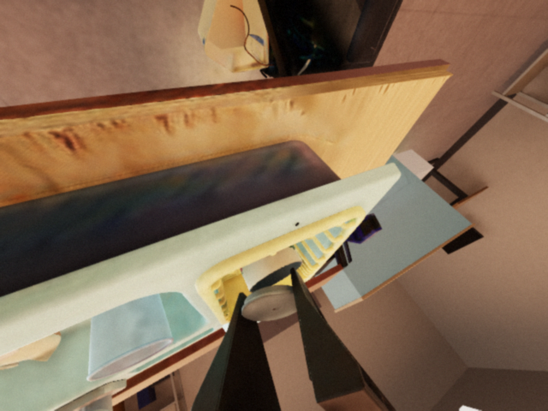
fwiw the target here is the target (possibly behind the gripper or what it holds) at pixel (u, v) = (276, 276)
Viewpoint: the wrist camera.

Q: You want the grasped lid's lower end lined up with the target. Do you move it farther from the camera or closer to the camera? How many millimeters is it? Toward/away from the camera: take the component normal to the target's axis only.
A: Unclear from this view: probably between 16.0 mm closer and 1.0 mm closer. A closer look or another angle would help.

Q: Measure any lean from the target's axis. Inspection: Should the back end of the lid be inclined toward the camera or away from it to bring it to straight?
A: The back end should be inclined 17° away from the camera.

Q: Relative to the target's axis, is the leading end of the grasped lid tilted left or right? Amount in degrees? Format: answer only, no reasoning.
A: right, 15°

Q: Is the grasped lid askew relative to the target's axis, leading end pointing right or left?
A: right

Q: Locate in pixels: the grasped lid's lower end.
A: [272, 298]

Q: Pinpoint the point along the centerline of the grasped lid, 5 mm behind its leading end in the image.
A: [273, 305]

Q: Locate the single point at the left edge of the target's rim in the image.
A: [251, 291]

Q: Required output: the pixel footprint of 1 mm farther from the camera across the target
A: 0.3

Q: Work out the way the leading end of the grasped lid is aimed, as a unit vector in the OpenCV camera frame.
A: [-0.17, -0.66, 0.73]

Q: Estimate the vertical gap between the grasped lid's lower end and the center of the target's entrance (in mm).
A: 10.5 mm

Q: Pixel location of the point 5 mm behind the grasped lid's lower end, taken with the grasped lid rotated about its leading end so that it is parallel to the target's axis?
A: [275, 305]

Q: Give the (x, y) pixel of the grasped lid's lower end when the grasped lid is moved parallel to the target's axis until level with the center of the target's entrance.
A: [266, 285]
